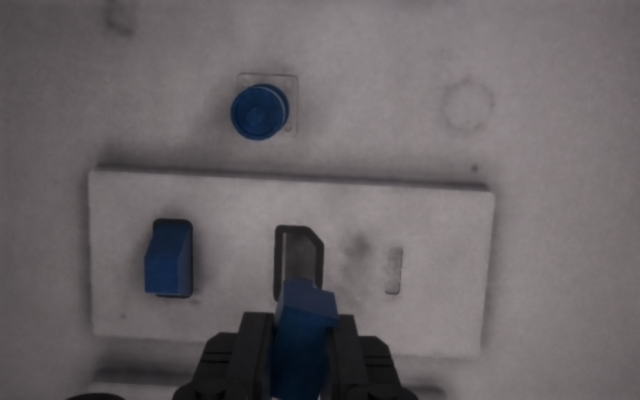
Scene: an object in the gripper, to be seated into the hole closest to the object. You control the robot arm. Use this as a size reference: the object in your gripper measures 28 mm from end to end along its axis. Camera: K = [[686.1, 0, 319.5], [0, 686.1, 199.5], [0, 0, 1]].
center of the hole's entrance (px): (298, 265)
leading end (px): (298, 311)
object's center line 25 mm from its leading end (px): (298, 352)
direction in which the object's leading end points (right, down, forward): [-0.02, -0.20, 0.98]
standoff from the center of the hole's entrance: 28 mm
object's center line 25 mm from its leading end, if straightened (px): (290, 352)
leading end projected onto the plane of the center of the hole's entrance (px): (305, 277)
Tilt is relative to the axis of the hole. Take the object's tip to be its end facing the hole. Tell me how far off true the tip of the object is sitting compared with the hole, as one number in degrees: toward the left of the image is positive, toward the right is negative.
4°
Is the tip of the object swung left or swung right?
It's swung left.
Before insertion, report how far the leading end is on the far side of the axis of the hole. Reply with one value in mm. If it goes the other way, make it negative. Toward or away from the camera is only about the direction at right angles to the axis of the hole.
+3
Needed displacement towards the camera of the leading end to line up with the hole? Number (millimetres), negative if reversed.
+3
